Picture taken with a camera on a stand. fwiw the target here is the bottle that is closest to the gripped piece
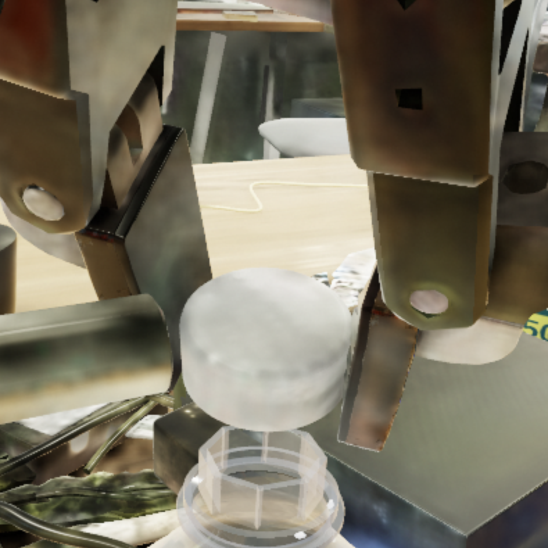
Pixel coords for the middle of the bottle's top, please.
x=263, y=453
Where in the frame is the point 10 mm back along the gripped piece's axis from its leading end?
x=270, y=321
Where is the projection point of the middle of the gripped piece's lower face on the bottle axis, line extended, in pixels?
x=269, y=361
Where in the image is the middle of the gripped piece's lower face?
x=266, y=369
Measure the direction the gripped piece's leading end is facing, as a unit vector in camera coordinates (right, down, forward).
[-0.11, 0.72, 0.68]
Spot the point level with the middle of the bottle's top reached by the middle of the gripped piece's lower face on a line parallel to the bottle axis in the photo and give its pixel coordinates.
x=260, y=462
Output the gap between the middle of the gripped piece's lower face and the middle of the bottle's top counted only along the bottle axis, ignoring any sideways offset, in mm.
17.7
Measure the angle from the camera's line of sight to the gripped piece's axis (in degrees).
47
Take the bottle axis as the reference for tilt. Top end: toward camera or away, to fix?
away
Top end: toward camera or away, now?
toward
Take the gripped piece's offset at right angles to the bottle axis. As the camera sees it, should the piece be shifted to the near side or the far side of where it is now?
the far side
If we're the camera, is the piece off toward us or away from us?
toward us
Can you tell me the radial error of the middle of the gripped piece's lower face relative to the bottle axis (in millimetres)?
2.9
